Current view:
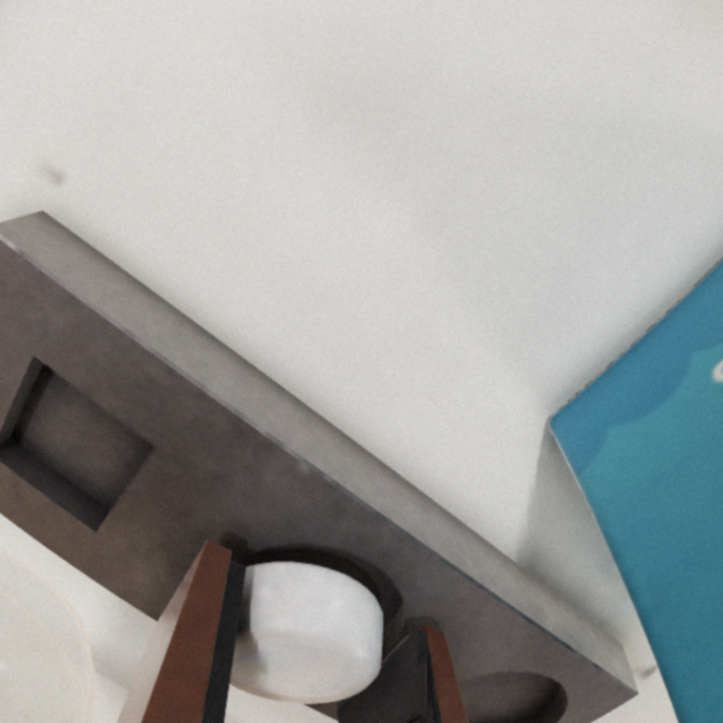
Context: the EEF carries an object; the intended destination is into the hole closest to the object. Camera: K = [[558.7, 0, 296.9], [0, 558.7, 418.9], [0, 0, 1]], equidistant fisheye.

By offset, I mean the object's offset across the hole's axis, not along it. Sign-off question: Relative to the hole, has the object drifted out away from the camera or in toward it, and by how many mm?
In toward the camera, 4 mm
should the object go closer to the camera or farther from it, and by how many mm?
farther from the camera, 4 mm
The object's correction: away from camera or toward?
Away from the camera.
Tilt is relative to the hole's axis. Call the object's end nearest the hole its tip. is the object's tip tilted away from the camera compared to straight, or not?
no
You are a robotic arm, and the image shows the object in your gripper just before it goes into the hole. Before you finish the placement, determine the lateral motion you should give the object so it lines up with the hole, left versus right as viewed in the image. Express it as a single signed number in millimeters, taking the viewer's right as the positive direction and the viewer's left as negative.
+3 mm
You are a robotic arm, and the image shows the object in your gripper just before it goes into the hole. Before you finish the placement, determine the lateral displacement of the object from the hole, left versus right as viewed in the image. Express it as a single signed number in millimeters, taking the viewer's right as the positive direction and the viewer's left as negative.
-3 mm
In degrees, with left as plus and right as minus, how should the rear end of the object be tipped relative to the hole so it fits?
+2°
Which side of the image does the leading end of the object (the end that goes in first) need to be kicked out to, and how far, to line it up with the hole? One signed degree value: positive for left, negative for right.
-2°
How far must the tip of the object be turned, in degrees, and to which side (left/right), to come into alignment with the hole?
2 degrees, right
